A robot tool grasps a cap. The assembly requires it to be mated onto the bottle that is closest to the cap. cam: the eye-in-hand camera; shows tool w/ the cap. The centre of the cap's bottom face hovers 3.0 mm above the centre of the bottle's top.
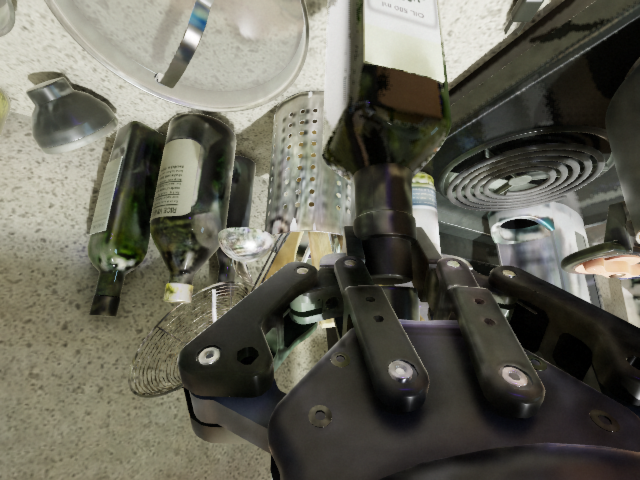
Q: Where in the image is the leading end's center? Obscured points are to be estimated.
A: (385,288)

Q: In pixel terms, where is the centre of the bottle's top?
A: (385,280)

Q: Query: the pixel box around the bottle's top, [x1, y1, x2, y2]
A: [359, 275, 412, 285]

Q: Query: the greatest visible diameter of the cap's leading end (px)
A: 64

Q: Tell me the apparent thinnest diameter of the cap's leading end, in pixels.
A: 5

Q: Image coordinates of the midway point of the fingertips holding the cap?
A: (380,242)

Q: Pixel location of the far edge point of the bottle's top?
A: (385,285)

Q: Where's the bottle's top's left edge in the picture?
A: (359,280)

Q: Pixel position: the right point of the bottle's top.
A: (413,280)

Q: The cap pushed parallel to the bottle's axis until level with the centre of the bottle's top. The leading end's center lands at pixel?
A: (385,282)

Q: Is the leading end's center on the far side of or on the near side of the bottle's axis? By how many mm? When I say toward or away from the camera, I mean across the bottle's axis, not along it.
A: Hard to tell from this view: probably between 4.0 mm to the near side and 7.0 mm to the far side. A closer look or another angle would help.

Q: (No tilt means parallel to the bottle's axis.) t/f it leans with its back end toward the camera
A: false

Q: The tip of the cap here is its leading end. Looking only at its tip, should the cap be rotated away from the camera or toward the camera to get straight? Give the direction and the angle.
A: Away from the camera, 4°

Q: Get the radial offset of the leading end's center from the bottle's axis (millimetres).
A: 4.5
